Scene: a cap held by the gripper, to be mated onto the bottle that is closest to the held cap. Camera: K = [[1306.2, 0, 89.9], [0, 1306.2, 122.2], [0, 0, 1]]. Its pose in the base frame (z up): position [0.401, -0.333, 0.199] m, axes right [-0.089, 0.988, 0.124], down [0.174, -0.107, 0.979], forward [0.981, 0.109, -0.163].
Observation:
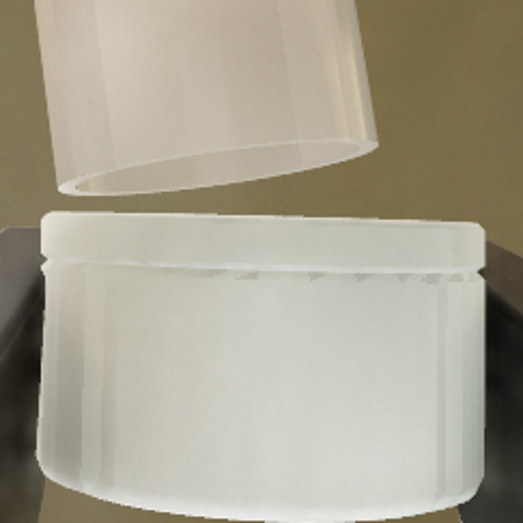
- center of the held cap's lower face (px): [258, 218]
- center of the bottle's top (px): [216, 170]
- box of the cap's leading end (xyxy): [42, 211, 484, 223]
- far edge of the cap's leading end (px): [258, 219]
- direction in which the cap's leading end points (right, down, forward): [0.03, -1.00, 0.08]
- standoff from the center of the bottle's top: 4 mm
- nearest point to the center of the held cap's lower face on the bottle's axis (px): [224, 225]
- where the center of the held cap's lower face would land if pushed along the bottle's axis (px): [250, 161]
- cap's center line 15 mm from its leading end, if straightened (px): [288, 422]
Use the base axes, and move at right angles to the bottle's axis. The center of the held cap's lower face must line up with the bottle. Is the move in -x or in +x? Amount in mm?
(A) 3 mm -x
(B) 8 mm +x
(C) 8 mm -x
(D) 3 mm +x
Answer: D
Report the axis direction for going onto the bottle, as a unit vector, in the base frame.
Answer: [0.00, 0.00, -1.00]
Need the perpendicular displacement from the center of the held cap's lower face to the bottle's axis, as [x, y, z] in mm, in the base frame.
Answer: [3.1, -2.0, 0.0]
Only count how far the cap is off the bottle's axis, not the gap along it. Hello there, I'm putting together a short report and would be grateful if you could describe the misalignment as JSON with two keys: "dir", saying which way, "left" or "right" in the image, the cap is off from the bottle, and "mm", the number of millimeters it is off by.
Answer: {"dir": "right", "mm": 3}
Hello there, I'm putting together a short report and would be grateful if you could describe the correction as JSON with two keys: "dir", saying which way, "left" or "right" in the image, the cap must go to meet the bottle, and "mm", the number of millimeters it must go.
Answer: {"dir": "left", "mm": 3}
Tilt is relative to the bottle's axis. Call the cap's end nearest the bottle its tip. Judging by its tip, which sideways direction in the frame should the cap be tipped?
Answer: Left
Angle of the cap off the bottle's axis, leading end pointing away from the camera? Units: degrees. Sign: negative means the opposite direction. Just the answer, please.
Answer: -4
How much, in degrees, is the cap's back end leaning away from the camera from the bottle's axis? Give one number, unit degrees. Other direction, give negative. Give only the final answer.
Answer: 4
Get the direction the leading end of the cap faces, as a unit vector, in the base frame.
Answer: [-0.10, 0.14, -0.98]
